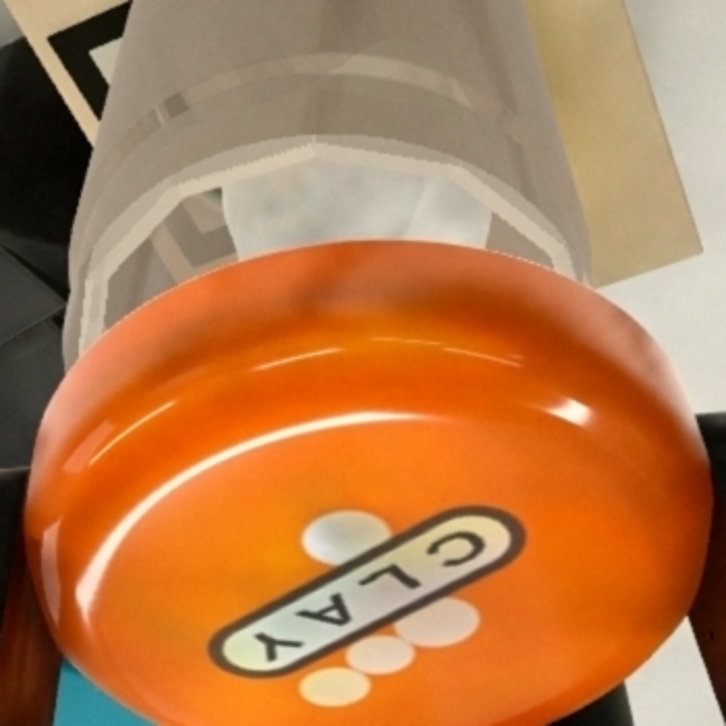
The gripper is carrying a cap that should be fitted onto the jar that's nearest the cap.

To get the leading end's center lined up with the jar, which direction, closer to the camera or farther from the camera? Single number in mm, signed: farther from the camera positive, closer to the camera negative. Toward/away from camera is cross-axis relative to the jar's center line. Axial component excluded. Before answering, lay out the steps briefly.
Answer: Leading end at [366, 486], jar at [334, 371]
Gap along the axis ≈ 23.4 mm
Pushed straight on, it lands at [360, 355]
Its miss has a component of 15.2 px closer to the camera
Scale that way ≈ 6.22 px/mm
Offset = 15.2 / 6.22 = 2.4 mm
Answer: 2.4

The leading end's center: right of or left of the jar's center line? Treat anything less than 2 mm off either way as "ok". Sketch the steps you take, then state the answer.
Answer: Leading end at [366, 486], jar at [334, 371]
Gap along the axis ≈ 23.4 mm
Pushed straight on, it lands at [360, 355]
Its miss has a component of 26.3 px right
Scale that way ≈ 8.0 px/mm
Offset = 26.3 / 8.0 = 3.3 mm
Answer: right

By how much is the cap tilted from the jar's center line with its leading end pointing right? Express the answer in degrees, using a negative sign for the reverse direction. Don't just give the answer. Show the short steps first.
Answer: Leading end at [366, 486]
10 mm back along its center line: [371, 560]
If it were straight, that would be at [368, 553]
The difference has a component of 3.0 px right
At about 9.5 px/mm, that's 3.0 / 9.5 = 0.3 mm
Its rear end leans asin(0.3 / 10) = 2° that way, so its leading end points left
Answer: -2

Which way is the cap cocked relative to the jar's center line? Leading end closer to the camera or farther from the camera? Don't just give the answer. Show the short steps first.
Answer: Leading end at [366, 486]
10 mm back along its center line: [371, 560]
If it were straight, that would be at [368, 553]
The difference has a component of 6.8 px farther from the camera
At about 6.58 px/mm, that's 6.8 / 6.58 = 1.0 mm
Its rear end leans asin(1.0 / 10) = 6° that way, so its leading end points closer to the camera
Answer: closer
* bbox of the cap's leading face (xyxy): [32, 236, 693, 668]
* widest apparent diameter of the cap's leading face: 661 px
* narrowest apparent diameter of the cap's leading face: 429 px
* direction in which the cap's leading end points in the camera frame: [-0.05, -0.68, 0.73]
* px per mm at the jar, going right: 8.0
